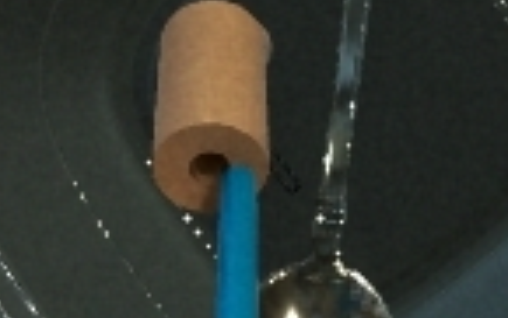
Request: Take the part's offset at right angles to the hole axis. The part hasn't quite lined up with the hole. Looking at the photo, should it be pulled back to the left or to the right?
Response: It should be pulled back to the left.
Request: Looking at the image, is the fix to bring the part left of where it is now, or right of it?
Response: The fix is to bring it left.
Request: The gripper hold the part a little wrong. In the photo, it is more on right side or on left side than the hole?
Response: Right side
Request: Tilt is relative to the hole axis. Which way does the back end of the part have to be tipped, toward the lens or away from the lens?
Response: Away from the lens
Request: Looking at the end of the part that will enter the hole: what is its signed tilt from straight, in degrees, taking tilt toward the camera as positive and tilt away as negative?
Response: -4°
